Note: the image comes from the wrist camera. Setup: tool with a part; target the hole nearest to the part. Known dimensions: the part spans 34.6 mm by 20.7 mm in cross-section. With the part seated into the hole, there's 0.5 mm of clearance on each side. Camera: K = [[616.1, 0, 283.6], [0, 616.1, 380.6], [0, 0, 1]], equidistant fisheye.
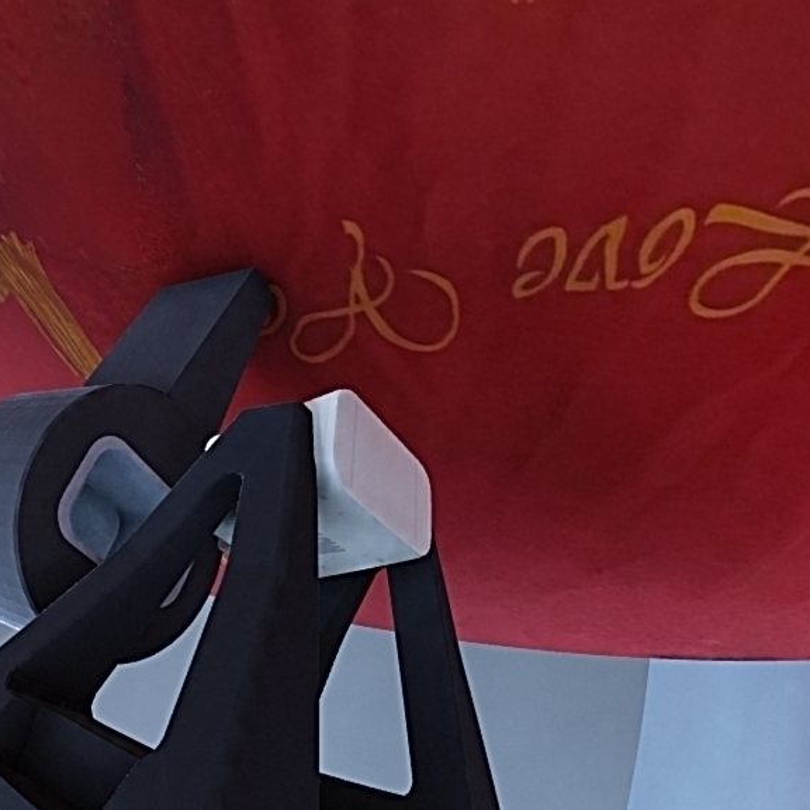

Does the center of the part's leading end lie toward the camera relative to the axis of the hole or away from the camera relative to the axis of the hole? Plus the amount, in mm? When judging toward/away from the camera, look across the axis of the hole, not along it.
away, 8.9 mm

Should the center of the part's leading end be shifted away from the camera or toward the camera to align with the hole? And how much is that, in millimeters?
toward, 8.9 mm

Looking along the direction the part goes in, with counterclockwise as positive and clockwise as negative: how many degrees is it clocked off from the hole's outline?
5°

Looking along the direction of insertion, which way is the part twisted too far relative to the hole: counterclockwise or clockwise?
counterclockwise

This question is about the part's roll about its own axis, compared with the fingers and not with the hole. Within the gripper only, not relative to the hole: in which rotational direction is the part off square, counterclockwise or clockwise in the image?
Clockwise

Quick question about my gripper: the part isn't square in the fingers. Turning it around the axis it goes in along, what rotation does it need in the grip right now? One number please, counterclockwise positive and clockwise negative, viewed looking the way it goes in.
2°

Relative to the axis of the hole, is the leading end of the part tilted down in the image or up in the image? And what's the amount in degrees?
down, 15°

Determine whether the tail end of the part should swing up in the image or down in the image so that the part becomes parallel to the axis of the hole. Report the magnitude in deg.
down, 15°

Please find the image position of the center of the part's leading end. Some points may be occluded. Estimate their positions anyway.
[201, 526]

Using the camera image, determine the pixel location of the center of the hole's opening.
[137, 526]

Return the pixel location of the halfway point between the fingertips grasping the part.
[341, 456]

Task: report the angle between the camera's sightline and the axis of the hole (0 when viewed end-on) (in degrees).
43°

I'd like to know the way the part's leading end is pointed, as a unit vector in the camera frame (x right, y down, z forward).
[-0.79, 0.32, 0.52]

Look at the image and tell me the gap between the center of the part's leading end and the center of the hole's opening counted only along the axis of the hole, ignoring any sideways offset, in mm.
10.8 mm

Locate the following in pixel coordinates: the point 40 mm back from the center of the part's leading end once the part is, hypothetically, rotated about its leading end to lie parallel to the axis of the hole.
[369, 540]

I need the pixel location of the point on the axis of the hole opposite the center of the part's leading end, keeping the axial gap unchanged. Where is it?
[172, 530]

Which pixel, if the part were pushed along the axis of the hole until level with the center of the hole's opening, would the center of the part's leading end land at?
[166, 522]
